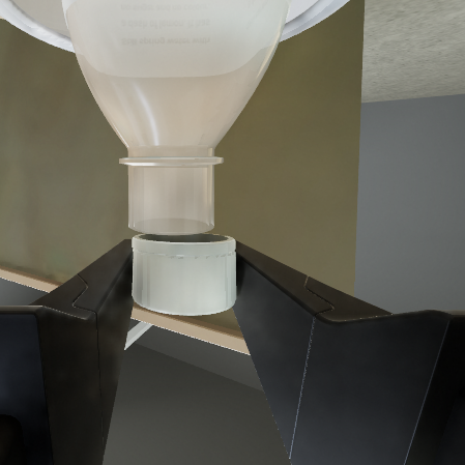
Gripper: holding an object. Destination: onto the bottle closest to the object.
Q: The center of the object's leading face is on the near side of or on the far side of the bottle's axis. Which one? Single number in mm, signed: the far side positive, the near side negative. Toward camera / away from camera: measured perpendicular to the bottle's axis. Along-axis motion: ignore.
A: 7.8
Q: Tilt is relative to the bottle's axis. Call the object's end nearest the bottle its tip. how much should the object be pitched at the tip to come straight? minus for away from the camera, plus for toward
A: +8°
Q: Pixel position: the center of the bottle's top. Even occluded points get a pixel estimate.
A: [170, 225]
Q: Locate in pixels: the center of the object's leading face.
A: [182, 236]
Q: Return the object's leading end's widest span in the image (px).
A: 103
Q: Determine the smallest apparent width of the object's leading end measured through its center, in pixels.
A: 11
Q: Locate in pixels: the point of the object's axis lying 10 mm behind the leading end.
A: [182, 268]
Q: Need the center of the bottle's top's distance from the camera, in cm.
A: 8.9 cm
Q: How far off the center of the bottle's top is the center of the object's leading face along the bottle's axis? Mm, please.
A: 5.3 mm
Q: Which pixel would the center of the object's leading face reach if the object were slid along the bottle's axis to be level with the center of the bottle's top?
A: [182, 220]
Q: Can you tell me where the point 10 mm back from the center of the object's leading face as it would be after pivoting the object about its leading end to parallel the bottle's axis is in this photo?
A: [182, 267]
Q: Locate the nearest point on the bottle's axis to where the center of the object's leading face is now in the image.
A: [170, 243]
